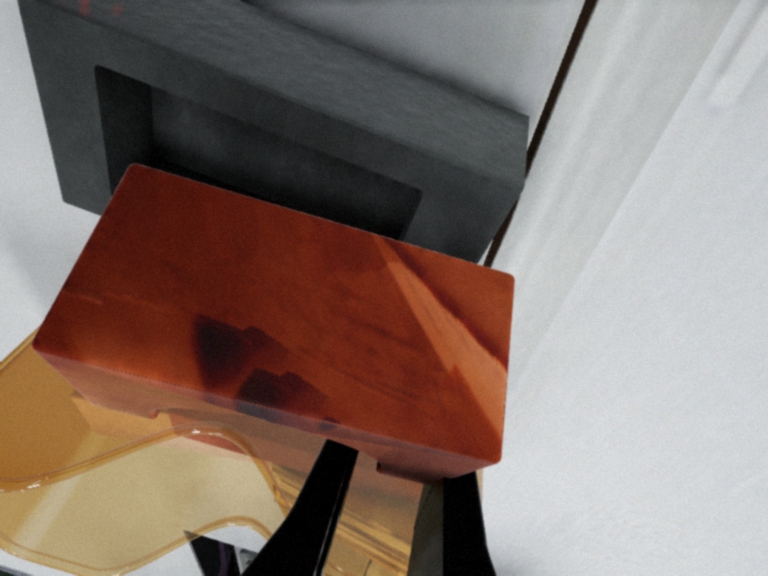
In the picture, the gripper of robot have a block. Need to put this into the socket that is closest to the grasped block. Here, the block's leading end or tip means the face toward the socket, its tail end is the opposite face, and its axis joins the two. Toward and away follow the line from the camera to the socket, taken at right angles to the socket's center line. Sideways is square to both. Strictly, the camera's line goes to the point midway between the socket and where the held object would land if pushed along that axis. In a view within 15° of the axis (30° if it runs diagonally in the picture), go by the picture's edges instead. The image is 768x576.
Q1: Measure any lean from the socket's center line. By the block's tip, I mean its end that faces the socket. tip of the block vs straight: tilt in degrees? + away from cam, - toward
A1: -12.6°
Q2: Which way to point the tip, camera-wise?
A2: Away from the camera.
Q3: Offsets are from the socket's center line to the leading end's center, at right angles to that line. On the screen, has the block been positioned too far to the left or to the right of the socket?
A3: It has been positioned too far to the right.
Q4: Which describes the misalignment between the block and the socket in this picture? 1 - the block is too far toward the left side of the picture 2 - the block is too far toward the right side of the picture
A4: 2
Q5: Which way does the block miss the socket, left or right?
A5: right
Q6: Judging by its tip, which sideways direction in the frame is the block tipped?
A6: Left
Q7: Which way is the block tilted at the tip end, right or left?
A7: Left
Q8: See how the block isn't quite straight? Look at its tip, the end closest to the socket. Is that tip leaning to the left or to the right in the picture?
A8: Left
